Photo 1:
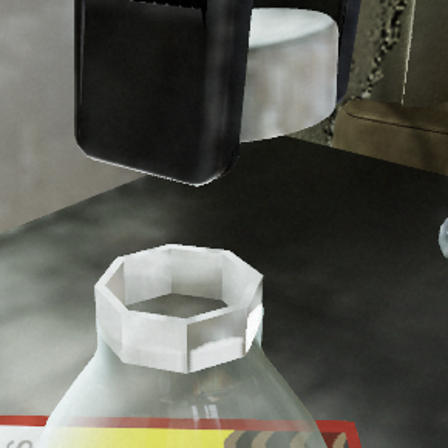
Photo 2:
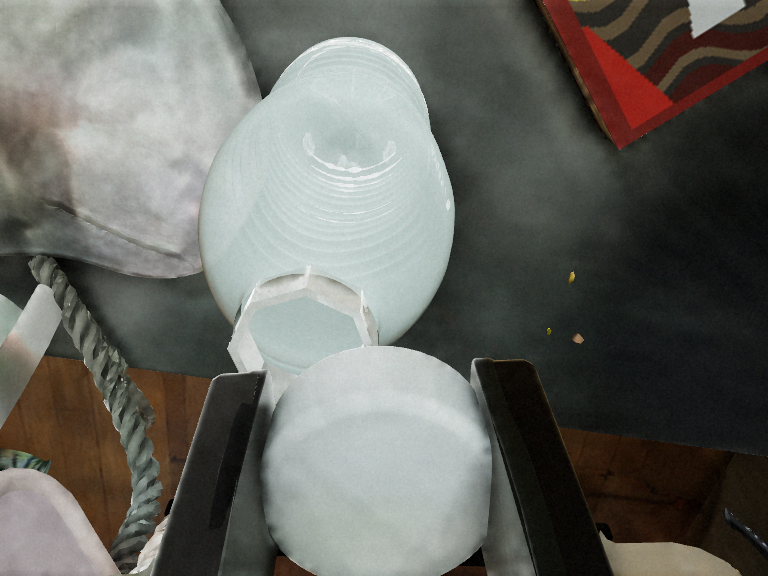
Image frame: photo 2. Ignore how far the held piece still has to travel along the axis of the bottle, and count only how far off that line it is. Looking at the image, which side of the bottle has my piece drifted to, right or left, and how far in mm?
Right, 12 mm
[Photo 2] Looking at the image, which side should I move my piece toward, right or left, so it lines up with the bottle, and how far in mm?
Left, 12 mm
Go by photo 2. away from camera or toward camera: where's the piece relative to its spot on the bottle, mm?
toward camera, 1 mm
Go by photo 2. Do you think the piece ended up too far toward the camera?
Yes
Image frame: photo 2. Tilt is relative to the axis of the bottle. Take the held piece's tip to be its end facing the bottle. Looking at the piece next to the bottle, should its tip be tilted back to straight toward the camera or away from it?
Its tip should be tilted back toward the camera.
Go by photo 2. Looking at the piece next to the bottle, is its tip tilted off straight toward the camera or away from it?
Its tip is tilted off away from the camera.
